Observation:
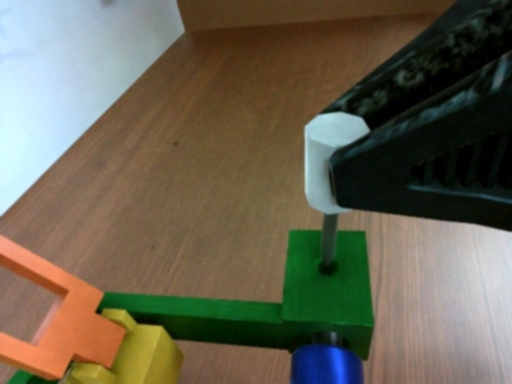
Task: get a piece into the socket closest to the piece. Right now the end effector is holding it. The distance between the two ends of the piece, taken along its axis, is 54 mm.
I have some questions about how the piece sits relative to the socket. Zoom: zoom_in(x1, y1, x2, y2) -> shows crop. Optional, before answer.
zoom_in(270, 190, 370, 290)
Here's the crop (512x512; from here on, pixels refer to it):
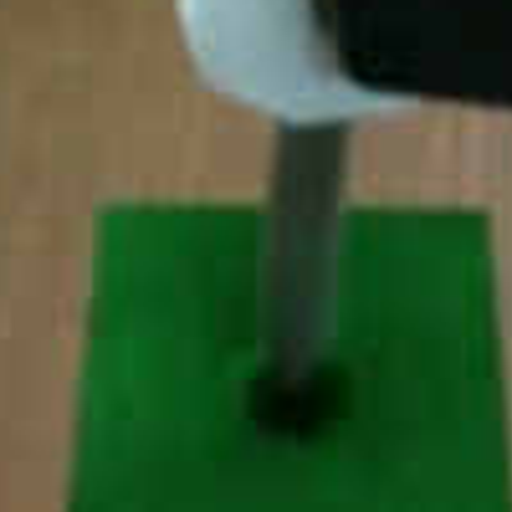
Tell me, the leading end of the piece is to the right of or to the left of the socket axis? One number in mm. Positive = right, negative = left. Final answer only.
0.3
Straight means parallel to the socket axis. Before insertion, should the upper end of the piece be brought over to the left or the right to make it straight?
left
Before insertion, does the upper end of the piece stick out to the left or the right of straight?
right
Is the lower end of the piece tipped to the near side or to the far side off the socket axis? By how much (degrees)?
Near side, 1 deg
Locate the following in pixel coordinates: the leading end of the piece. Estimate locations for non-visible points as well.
(292, 376)
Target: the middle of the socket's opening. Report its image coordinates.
(288, 388)
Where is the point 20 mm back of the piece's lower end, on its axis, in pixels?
(306, 176)
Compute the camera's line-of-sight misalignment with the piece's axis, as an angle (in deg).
36 deg
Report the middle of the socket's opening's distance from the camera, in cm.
12.3 cm
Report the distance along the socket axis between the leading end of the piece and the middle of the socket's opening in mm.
1.2 mm
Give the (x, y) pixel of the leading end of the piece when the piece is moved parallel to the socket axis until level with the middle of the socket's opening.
(292, 387)
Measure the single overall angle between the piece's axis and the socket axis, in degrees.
4 deg
